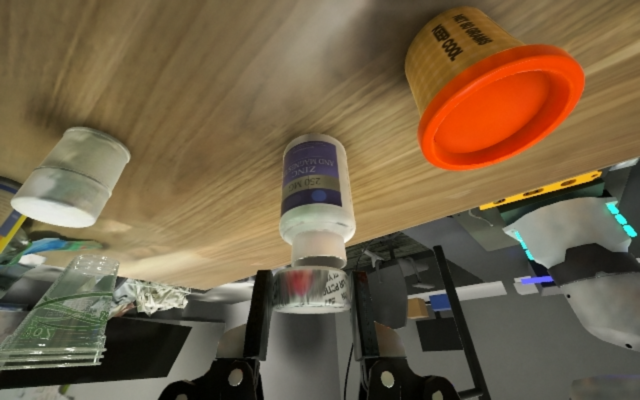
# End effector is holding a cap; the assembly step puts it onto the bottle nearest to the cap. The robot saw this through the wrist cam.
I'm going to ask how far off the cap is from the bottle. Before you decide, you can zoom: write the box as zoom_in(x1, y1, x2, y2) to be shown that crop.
zoom_in(250, 230, 370, 350)
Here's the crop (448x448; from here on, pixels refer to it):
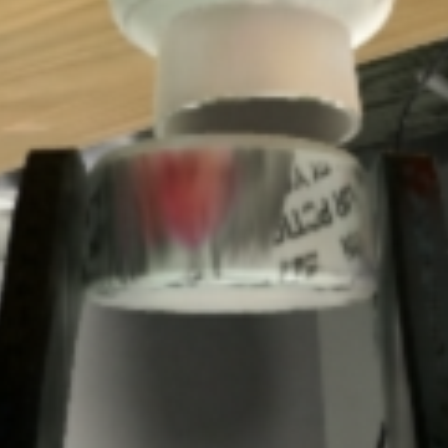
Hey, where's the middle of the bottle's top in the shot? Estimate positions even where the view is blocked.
(257, 131)
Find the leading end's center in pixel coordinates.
(226, 163)
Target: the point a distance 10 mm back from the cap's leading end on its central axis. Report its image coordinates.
(226, 238)
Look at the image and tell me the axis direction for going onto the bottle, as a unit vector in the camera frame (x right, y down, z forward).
[-0.04, -0.84, 0.55]
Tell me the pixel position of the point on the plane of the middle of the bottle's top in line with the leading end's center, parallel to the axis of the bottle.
(225, 128)
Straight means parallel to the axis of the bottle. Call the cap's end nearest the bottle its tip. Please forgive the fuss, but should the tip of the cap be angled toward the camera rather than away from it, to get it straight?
No
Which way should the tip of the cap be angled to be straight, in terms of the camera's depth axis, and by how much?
Away from the camera, 3.7°
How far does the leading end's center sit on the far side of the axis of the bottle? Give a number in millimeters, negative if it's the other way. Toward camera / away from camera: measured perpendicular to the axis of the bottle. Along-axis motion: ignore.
-1.6
